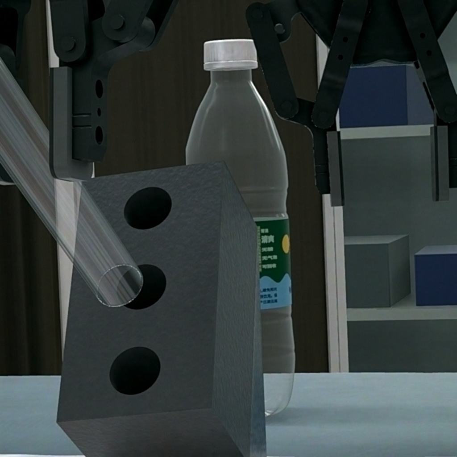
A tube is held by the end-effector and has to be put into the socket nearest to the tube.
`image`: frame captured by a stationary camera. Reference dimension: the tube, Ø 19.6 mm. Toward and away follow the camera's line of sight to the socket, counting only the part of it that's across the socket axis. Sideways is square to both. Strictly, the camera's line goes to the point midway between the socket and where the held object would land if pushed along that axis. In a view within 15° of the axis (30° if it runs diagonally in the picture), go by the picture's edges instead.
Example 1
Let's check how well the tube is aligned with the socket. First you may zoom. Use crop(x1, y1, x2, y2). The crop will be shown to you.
crop(0, 150, 250, 400)
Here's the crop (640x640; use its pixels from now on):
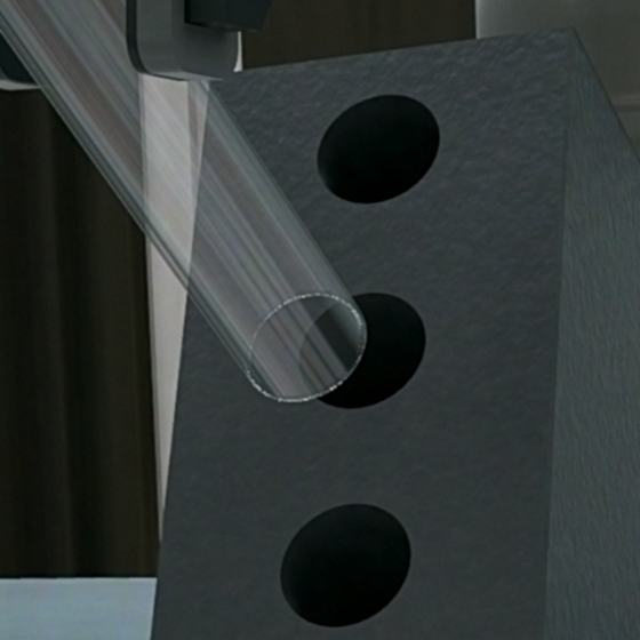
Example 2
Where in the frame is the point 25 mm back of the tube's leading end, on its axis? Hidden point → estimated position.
x=246, y=260
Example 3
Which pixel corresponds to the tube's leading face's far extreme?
x=278, y=304
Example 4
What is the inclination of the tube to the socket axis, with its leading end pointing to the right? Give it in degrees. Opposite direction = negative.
0.4
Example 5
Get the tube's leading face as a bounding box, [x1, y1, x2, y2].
[245, 291, 366, 403]
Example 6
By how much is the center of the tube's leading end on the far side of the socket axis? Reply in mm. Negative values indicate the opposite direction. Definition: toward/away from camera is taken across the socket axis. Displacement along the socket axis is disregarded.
-3
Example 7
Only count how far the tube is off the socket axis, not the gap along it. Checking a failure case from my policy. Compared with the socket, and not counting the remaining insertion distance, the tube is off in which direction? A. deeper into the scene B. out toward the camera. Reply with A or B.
B
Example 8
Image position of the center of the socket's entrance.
x=362, y=350
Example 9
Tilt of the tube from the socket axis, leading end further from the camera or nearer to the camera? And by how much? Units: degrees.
1.3° nearer
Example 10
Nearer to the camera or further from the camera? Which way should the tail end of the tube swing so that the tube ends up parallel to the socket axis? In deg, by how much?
1.3° nearer
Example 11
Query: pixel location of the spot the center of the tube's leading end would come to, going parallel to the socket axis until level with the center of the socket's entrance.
x=334, y=389
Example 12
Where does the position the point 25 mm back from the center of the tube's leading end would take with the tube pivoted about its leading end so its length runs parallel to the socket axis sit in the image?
x=249, y=261
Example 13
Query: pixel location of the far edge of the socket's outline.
x=332, y=305
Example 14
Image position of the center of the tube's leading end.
x=306, y=346
